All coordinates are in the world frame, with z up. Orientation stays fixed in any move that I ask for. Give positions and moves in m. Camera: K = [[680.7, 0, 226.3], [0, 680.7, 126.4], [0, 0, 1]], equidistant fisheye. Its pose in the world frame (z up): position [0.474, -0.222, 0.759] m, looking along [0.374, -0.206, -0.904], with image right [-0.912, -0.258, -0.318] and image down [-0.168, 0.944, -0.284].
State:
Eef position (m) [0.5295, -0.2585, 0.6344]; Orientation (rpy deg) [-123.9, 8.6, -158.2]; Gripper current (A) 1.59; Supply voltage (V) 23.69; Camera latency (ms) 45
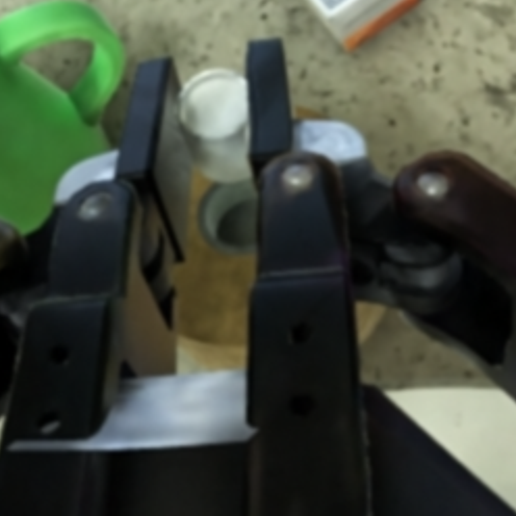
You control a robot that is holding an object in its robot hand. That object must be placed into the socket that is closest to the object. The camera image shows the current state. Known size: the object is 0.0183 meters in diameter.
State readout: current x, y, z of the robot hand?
[0.5295, -0.2585, 0.6344]

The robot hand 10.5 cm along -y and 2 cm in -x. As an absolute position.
[0.5095, -0.3635, 0.6344]
